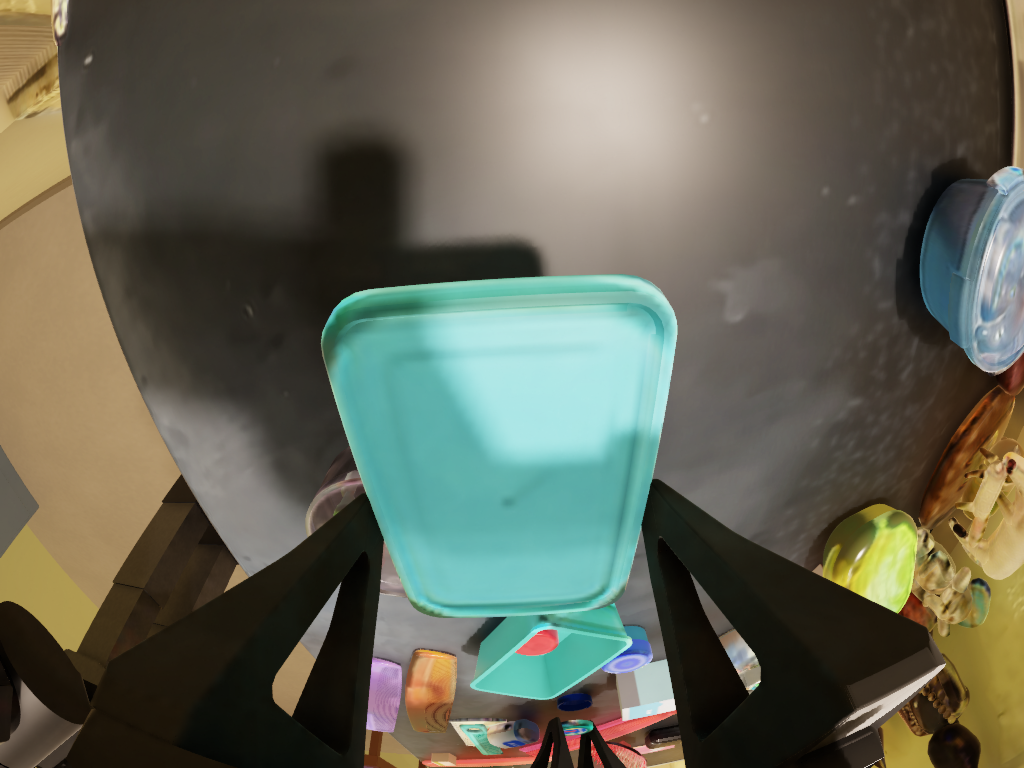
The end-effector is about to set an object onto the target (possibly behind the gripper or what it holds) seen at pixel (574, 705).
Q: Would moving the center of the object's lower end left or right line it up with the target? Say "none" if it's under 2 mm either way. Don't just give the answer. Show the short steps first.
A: Leading end at (573, 725), target at (574, 705)
Gap along the axis ≈ 20.2 mm
Pushed straight on, it lands at (571, 707)
Its miss has a component of 3.0 px left
Scale that way ≈ 1.03 px/mm
Offset = 3.0 / 1.03 = 2.9 mm
Answer: Right

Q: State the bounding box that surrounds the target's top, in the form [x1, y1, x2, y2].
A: [556, 699, 592, 711]

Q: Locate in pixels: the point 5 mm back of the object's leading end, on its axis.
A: (574, 729)

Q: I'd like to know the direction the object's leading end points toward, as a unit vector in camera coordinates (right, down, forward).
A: [0.01, -0.50, 0.87]

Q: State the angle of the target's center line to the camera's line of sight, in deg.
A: 71

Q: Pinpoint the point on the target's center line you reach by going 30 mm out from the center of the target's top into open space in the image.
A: (577, 733)

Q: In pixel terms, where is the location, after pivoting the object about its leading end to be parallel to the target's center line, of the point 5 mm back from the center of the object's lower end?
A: (574, 729)
